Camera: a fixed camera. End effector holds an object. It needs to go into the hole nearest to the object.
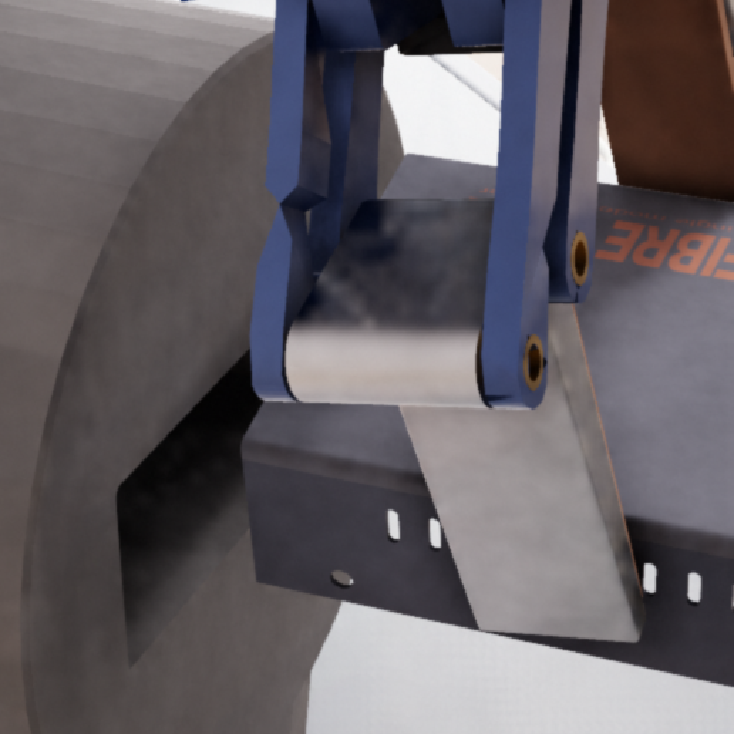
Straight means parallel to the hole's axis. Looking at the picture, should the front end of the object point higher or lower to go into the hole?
higher
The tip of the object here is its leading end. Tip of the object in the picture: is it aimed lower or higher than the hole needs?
lower
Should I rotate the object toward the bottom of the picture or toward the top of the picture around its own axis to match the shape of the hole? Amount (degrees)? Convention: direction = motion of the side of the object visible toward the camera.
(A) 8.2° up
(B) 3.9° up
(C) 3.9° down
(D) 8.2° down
A
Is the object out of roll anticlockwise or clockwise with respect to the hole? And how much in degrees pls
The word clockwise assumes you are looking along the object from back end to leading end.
8.2° anticlockwise
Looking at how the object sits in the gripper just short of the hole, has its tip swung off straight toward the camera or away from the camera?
Its tip has swung 4.2° toward the camera.
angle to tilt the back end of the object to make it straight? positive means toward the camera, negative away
+4.2°
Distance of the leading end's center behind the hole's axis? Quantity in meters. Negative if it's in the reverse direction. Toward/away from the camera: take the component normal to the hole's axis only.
0.0013
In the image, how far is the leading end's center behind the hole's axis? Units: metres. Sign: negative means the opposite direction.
0.0013
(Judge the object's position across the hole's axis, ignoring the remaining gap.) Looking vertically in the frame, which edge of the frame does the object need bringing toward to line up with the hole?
The bottom edge
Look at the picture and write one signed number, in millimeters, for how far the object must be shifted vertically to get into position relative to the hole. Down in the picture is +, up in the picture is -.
+15.6 mm
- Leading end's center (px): (336,354)
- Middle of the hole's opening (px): (248,441)
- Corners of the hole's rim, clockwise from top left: (353,238), (355,402), (129,670), (115,490)
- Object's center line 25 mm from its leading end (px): (498,385)
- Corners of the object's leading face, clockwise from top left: (408,149), (415,282), (256,581), (240,442)
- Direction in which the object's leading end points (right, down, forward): [-0.93, -0.17, 0.33]
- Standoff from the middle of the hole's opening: 0.0099 m
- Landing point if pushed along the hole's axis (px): (276,340)
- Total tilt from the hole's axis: 5.1°
